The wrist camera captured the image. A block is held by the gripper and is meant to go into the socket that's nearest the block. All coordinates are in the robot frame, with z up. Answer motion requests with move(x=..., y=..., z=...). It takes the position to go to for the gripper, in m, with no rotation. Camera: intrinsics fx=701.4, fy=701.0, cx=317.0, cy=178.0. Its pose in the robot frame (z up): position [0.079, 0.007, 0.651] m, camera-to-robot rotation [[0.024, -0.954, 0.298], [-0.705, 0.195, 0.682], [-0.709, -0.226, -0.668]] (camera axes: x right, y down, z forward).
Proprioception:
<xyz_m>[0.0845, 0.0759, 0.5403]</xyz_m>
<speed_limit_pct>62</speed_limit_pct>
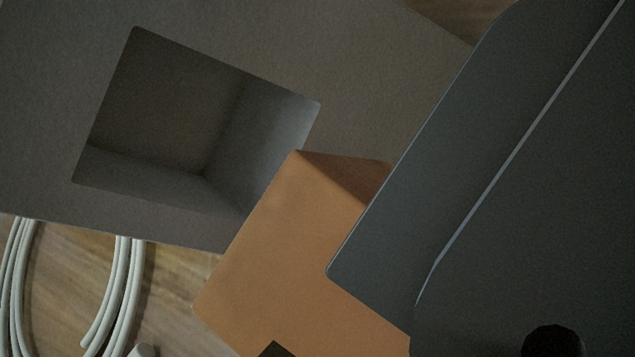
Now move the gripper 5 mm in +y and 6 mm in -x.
move(x=0.0785, y=0.0809, z=0.5403)
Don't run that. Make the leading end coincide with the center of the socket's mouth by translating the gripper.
move(x=0.1113, y=0.1109, z=0.5399)
